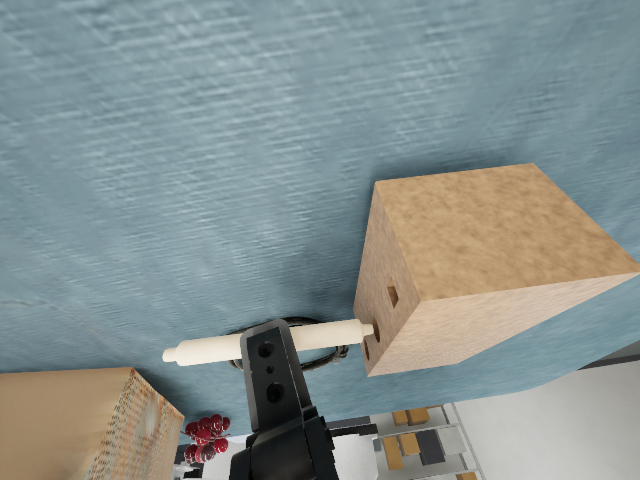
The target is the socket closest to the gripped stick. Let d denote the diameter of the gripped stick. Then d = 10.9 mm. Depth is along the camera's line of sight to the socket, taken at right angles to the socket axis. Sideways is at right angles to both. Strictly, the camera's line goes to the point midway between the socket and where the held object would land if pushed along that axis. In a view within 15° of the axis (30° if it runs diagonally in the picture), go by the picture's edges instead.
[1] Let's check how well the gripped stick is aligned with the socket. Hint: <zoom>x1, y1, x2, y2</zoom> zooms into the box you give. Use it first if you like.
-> <zoom>290, 280, 400, 390</zoom>
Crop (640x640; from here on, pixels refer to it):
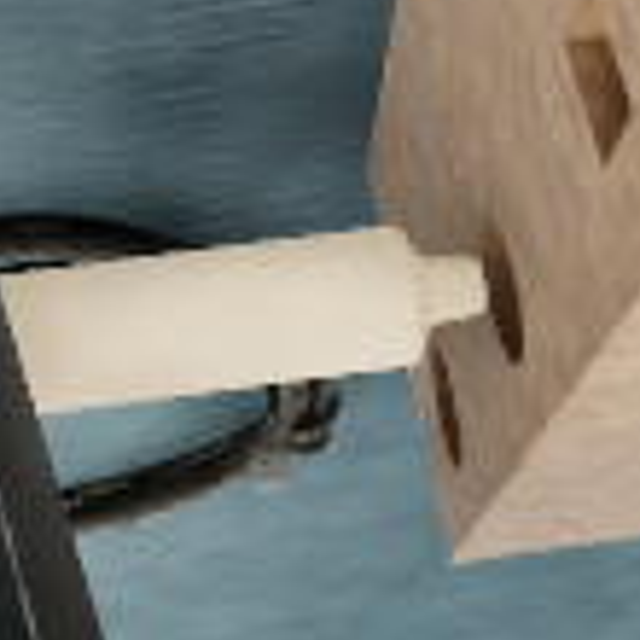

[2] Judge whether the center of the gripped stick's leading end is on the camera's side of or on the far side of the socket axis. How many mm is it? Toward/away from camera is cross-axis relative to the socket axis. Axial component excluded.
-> Can't tell exactly from this view: probably between 11 mm to the camera's side and 0 mm. I'd look again from closer, or from another side.

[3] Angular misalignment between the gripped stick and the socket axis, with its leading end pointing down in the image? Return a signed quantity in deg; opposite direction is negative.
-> 0.7
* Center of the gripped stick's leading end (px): [482, 284]
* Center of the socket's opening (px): [500, 286]
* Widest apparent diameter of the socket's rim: 160 px
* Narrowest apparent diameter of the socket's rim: 30 px
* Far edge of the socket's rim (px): [485, 288]
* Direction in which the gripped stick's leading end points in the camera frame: [0.99, -0.11, 0.04]
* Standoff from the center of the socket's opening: 2 mm
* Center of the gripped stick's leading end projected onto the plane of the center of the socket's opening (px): [503, 281]
